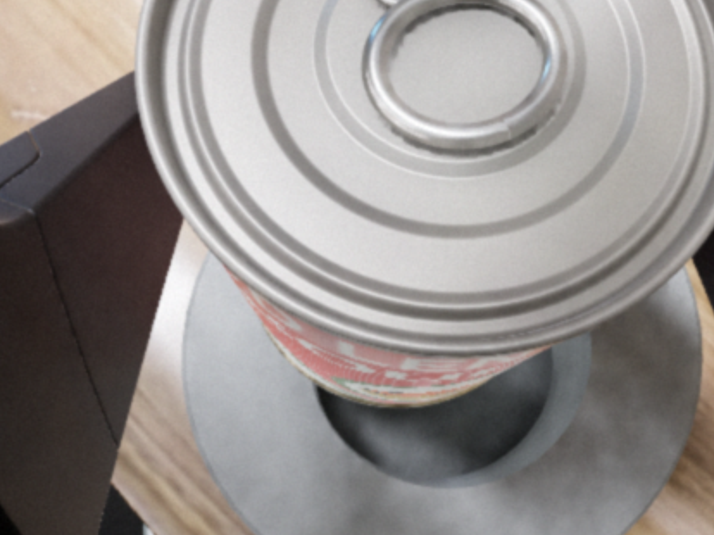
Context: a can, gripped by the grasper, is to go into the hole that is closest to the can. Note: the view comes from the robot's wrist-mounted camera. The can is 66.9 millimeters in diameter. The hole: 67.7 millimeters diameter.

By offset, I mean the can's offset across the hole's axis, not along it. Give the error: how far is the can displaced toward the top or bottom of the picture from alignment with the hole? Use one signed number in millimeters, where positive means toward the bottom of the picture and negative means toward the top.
-19.4 mm
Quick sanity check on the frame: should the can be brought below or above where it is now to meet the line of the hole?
Below
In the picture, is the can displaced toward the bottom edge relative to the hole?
No
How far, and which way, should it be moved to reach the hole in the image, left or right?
13.4 mm right
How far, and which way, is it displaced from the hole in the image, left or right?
13.4 mm left
